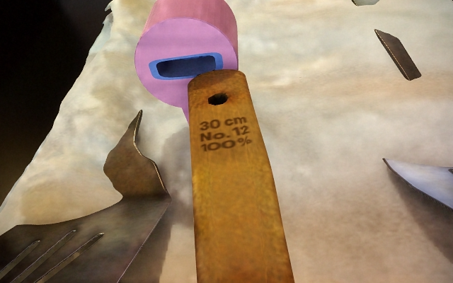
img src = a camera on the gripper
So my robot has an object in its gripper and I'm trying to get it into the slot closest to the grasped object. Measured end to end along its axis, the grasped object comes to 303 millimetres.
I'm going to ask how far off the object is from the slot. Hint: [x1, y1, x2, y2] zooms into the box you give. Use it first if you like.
[100, 40, 330, 270]
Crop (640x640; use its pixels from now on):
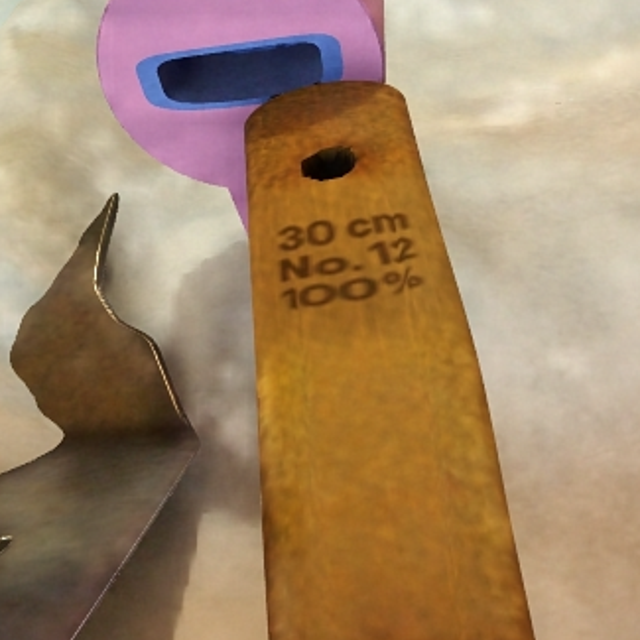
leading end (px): [323, 103]
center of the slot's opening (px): [241, 75]
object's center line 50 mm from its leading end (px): [361, 344]
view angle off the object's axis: 30 degrees
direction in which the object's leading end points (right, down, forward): [-0.10, -0.63, 0.77]

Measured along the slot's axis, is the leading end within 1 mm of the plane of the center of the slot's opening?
yes
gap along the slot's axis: 1 mm
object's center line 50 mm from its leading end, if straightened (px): [309, 359]
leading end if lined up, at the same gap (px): [240, 77]
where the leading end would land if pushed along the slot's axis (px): [323, 101]

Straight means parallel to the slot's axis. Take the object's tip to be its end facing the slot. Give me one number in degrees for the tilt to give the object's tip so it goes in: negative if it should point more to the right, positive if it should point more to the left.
-6°

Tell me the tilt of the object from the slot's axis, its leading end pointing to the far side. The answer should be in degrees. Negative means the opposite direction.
3

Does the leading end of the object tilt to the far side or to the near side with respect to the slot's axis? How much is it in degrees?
far side, 3 degrees

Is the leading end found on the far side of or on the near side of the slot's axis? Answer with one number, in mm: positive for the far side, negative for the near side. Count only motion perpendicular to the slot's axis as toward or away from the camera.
2
